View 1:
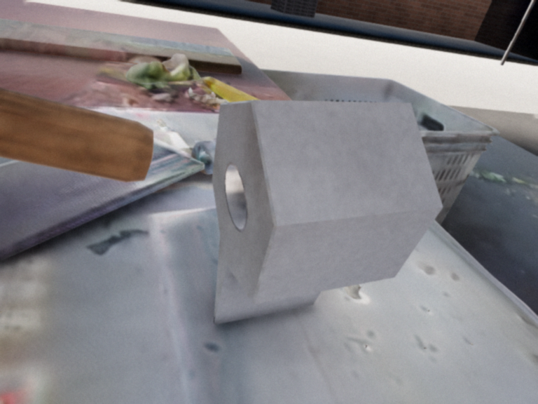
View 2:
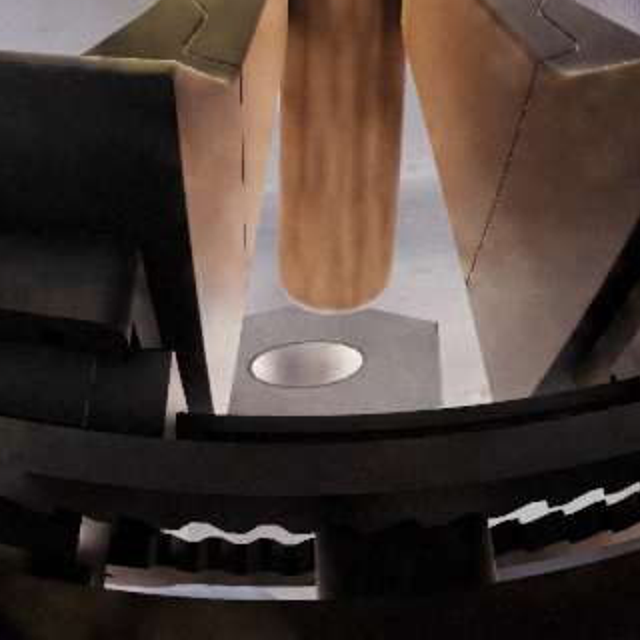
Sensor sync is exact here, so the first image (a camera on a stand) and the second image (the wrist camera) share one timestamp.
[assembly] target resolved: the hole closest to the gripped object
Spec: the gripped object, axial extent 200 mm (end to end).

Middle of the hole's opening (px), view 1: (234, 196)
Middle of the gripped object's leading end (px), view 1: (151, 155)
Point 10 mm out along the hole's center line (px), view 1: (203, 199)
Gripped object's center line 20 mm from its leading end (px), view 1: (73, 138)
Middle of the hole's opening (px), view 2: (307, 363)
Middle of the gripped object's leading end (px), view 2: (334, 294)
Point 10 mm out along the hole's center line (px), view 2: (303, 326)
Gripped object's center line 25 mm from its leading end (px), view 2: (338, 191)
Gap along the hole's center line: 23.7 mm
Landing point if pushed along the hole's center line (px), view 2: (342, 390)
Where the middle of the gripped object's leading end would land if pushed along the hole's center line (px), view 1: (232, 152)

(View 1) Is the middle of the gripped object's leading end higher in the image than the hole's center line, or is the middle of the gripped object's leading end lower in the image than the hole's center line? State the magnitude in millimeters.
13.5 mm higher

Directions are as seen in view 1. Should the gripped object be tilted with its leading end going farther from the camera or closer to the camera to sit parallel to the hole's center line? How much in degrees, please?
3° closer

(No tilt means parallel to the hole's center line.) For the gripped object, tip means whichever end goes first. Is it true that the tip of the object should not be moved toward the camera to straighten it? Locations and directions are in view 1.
No

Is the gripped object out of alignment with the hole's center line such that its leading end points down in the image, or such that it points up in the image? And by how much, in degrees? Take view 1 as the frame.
15° down

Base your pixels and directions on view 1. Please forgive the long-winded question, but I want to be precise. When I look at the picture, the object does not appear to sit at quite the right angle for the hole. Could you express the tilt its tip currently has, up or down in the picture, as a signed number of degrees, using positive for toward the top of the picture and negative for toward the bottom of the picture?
-15°

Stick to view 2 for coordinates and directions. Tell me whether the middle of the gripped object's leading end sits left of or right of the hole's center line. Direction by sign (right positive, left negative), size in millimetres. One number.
6.7

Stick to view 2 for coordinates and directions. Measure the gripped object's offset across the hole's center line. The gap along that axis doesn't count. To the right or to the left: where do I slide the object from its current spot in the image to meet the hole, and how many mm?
To the left, 6.7 mm
